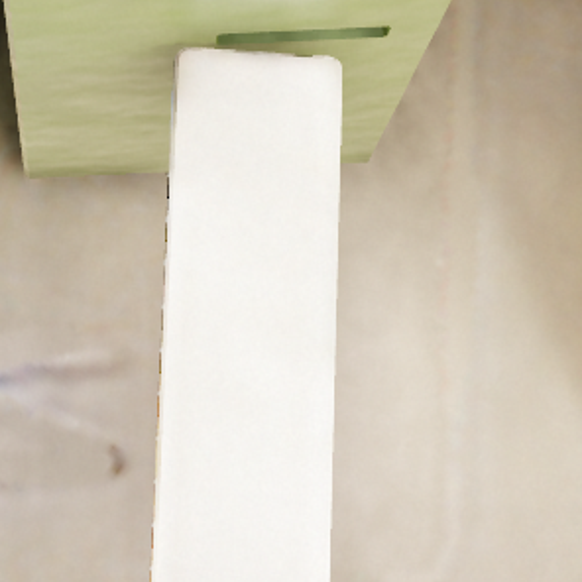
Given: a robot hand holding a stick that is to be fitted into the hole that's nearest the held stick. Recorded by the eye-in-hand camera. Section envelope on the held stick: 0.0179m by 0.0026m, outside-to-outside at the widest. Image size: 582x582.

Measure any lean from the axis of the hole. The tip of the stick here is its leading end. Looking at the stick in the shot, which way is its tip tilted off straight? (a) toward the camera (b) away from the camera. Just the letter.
a
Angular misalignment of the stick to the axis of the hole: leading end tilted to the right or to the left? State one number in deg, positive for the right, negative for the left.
7
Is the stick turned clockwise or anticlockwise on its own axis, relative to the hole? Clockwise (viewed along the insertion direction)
clockwise
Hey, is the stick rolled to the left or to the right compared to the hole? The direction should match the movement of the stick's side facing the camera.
right
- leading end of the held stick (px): [258, 53]
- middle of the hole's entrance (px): [302, 35]
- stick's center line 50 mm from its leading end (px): [241, 536]
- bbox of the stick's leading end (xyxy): [173, 45, 343, 60]
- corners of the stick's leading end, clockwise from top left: [176, 45], [343, 56], [338, 60], [173, 50]
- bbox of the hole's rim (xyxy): [215, 26, 391, 45]
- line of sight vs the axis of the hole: 70 deg
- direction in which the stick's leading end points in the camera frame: [0.05, -0.98, 0.20]
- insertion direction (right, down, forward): [-0.05, -0.94, 0.35]
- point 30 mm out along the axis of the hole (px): [329, 312]
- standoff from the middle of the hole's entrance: 1.7 mm
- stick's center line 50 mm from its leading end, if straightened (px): [300, 536]
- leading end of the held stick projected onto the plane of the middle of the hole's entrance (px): [256, 38]
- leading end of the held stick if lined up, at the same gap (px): [304, 50]
